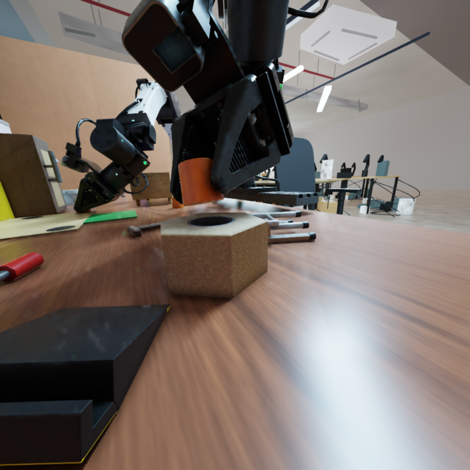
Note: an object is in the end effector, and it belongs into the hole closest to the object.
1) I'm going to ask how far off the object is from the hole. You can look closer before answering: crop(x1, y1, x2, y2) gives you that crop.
crop(150, 140, 250, 240)
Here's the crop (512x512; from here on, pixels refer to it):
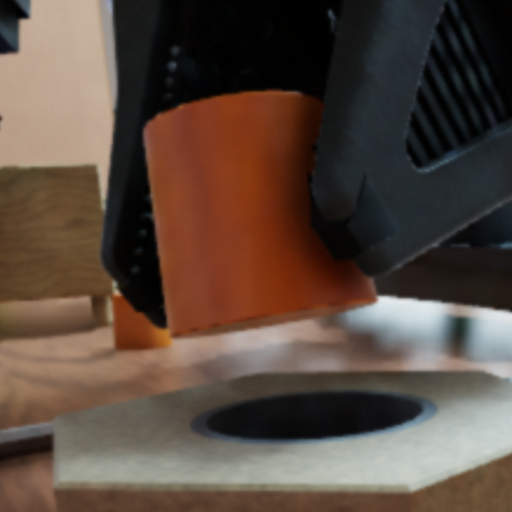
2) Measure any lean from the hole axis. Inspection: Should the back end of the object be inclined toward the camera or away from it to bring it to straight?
The back end should be inclined 9° toward the camera.
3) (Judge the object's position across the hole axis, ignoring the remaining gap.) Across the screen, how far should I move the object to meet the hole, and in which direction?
4.5 mm to the right
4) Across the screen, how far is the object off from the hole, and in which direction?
4.5 mm to the left
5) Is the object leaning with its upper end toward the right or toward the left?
Its upper end is leaning toward the left.
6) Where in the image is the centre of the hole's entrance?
[315, 413]
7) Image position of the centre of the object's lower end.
[275, 320]
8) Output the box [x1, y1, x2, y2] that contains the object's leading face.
[170, 301, 378, 339]
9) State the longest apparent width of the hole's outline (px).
217
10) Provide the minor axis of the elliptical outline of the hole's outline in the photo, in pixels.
45
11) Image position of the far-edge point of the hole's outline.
[312, 393]
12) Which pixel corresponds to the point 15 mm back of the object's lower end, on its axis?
[254, 214]
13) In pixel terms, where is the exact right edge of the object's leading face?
[378, 302]
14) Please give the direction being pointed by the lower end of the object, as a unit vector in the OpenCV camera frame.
[0.18, 0.97, 0.15]
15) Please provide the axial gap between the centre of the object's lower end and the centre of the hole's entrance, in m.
0.0132
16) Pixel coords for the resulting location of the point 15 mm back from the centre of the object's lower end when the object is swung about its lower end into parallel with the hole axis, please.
[266, 211]
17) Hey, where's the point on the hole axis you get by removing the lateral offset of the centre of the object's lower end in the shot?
[308, 321]
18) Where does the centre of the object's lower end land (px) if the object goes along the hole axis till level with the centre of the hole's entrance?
[283, 410]
